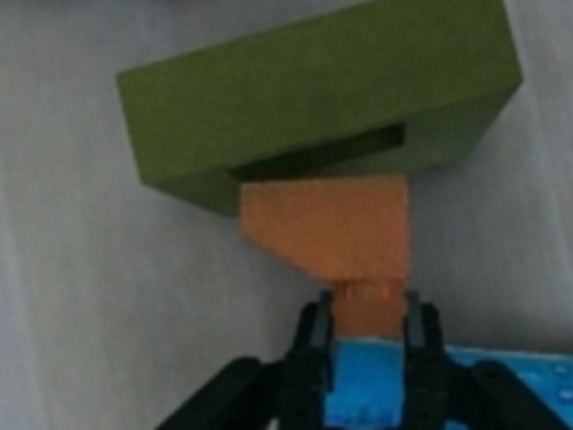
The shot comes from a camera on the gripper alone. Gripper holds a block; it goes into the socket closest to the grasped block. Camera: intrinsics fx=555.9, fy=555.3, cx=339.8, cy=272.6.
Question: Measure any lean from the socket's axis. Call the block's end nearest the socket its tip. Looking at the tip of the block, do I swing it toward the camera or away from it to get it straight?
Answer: Toward
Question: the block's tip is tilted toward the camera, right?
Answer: no
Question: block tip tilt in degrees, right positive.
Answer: 12
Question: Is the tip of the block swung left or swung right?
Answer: It's swung right.
